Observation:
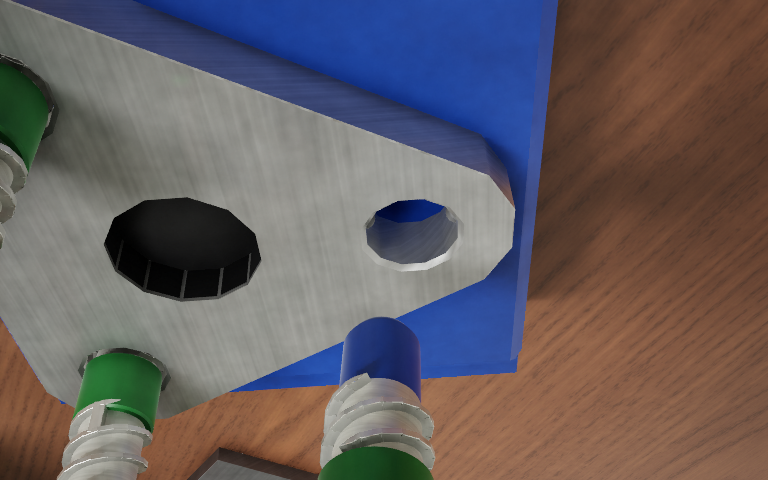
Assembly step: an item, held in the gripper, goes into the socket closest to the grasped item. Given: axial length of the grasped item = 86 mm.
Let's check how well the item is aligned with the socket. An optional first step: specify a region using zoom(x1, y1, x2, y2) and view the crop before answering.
zoom(130, 60, 550, 480)
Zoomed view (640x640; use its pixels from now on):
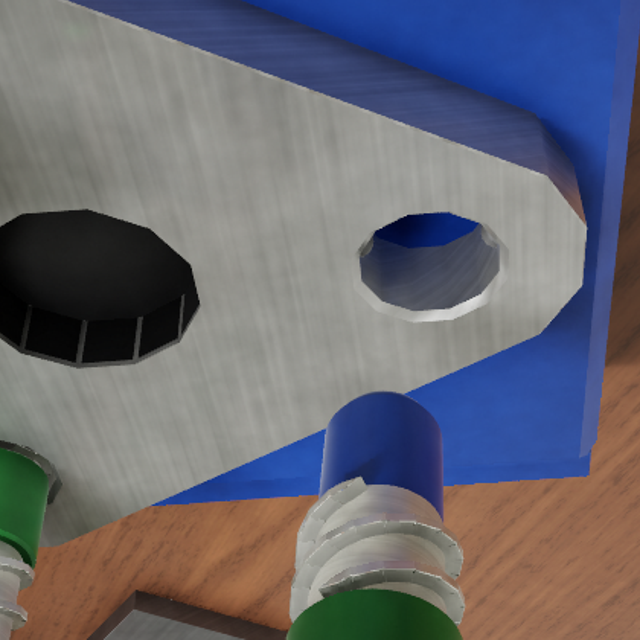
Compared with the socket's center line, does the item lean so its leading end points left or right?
right
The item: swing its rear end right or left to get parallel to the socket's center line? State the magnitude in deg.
right, 3°
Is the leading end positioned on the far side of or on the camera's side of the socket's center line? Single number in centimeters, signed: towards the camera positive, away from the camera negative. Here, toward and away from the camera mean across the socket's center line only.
-0.30
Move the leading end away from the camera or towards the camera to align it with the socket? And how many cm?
towards, 0.30 cm
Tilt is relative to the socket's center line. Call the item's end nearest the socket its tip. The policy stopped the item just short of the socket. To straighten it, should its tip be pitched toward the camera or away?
Its tip should be pitched toward the camera.
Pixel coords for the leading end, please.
[384, 427]
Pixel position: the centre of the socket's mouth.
[430, 269]
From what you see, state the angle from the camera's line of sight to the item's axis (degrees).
39°
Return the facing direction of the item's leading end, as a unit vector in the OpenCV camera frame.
[0.02, -0.54, 0.84]
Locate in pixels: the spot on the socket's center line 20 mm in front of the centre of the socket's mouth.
[440, 373]
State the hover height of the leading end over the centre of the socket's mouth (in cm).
2.62 cm
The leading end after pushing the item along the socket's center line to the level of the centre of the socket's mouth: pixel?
[376, 287]
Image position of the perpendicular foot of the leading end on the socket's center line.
[443, 409]
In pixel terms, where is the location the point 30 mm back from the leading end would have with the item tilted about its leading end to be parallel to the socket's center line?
[394, 627]
